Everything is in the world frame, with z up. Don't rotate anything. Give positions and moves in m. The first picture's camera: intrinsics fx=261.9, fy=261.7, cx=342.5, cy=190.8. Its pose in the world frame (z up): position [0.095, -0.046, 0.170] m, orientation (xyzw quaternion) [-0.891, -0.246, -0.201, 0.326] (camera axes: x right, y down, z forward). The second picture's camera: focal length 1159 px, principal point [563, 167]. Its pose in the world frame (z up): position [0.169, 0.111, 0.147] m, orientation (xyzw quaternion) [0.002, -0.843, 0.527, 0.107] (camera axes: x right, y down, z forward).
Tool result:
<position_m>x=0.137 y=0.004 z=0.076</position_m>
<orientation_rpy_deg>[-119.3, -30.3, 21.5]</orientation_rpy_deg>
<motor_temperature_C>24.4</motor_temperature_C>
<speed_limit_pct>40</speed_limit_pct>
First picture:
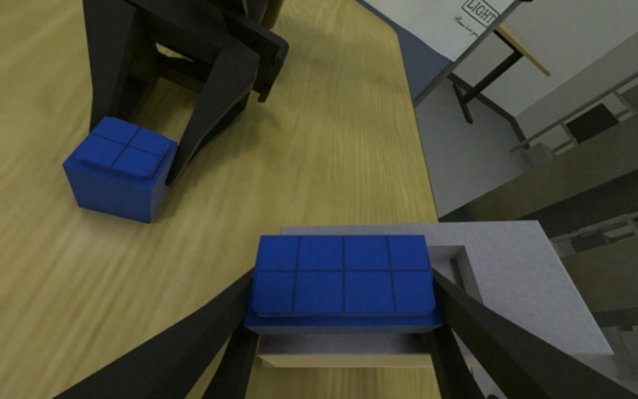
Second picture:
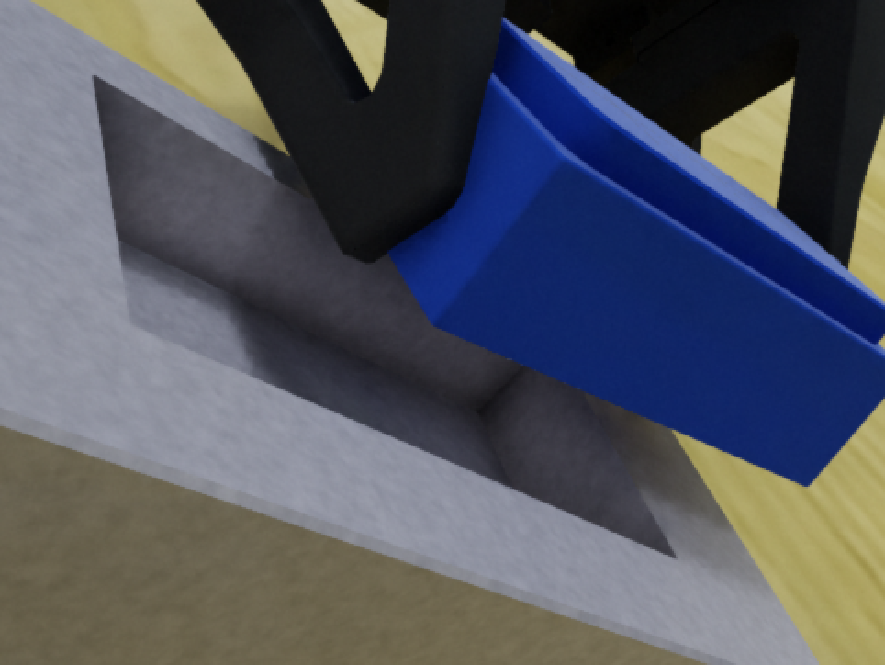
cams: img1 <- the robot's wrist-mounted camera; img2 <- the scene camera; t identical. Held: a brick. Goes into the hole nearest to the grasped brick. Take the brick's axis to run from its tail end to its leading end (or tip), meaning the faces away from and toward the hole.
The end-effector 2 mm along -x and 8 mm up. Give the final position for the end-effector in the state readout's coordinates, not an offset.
x=0.135 y=0.004 z=0.084
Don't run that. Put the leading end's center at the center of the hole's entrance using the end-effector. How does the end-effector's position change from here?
x=0.021 y=0.013 z=0.007
